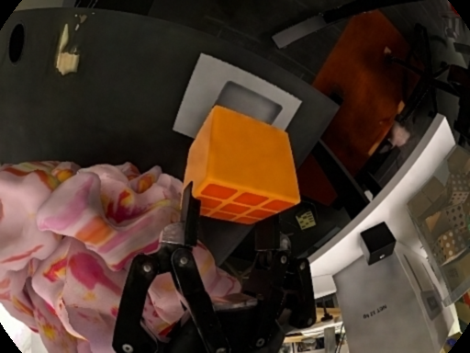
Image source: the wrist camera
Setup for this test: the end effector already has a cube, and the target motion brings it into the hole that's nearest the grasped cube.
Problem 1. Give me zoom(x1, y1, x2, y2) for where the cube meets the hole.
zoom(110, 60, 300, 250)
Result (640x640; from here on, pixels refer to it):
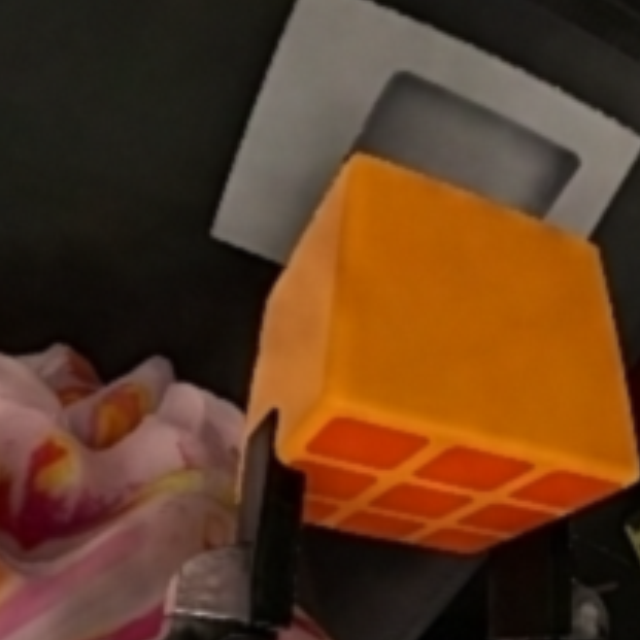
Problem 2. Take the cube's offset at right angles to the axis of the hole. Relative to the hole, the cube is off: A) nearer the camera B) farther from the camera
B
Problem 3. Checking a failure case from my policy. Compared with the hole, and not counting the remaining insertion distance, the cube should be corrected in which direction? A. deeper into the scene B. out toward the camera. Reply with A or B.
B
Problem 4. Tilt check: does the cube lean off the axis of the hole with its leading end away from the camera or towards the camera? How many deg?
Towards, 26°
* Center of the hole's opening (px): [441, 194]
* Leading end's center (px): [421, 268]
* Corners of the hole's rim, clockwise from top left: [382, 60], [582, 157], [491, 315], [306, 236]
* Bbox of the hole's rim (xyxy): [306, 60, 582, 315]
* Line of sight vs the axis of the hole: 16°
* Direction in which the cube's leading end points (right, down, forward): [0.06, -0.86, 0.50]
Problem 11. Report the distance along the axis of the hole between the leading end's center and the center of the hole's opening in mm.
Can't tell exactly at this size: roughly 30 to 49 mm. A closer look would settle it.
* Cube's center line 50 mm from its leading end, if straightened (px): [410, 388]
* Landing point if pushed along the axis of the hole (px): [427, 211]
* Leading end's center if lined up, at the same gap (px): [440, 246]
